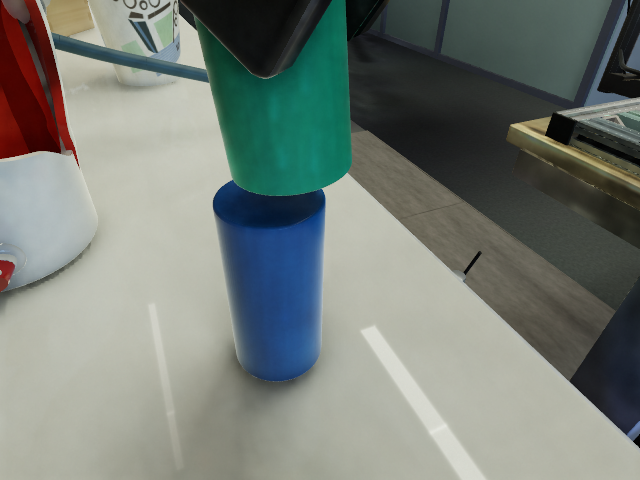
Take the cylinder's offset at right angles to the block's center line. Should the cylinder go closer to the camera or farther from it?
Farther

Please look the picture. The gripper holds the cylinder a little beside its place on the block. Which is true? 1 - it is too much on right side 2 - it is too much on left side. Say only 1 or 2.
1

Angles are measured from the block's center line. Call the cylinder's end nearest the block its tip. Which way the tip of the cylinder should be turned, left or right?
It should be turned to the left.

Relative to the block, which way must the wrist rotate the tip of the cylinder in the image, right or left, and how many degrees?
Left, 6 degrees

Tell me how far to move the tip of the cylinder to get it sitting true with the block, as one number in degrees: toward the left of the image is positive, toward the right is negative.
6°
